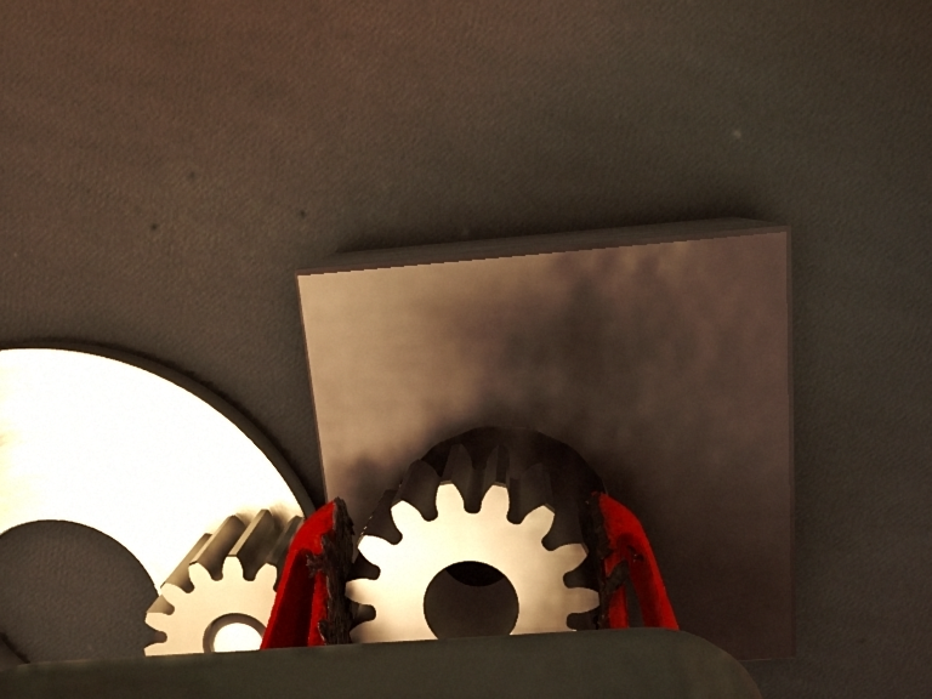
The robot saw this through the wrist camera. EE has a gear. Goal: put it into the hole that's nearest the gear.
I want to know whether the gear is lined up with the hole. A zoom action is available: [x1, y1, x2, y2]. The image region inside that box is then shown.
[260, 229, 730, 699]
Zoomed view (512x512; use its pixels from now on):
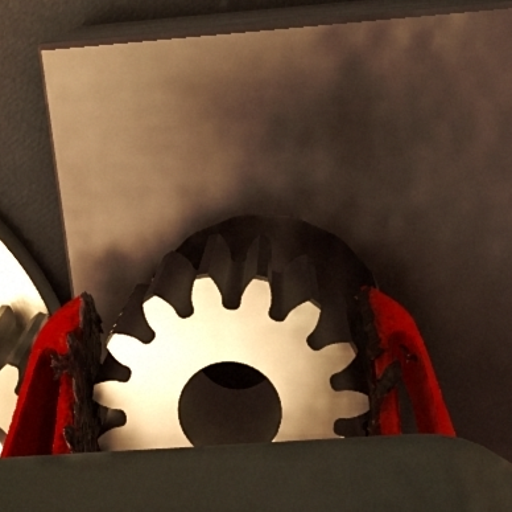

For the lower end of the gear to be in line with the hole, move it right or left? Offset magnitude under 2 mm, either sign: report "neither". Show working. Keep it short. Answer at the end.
Leading end at [237, 348], hole at [263, 332]
Gap along the axis ≈ 8.1 mm
Pushed straight in, it lands at [237, 328]
Its miss has a component of 25.6 px left
Scale that way ≈ 5.34 px/mm
Offset = 25.6 / 5.34 = 4.8 mm
Answer: right

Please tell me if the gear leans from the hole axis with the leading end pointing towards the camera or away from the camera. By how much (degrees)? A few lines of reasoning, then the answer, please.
If it were straight, the gear would be seen about 26° from end-on
It's seen about 21° from end-on
Its back end leans 26 - 21 = 5° towards the camera, so its leading end points away from the camera
Answer: away, 5 deg

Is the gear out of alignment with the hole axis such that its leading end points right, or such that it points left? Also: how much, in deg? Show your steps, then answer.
Leading end at [237, 348]
20 mm back along its center line: [231, 396]
If it were straight, that would be at [234, 405]
The difference has a component of 3.3 px left
At about 6.42 px/mm, that's 3.3 / 6.42 = 0.5 mm
Its back end leans asin(0.5 / 20) = 1° that way, so its leading end points right
Answer: right, 1 deg

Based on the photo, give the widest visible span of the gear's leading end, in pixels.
237 px

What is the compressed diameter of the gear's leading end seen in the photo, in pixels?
226 px

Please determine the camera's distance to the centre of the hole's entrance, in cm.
16.8 cm
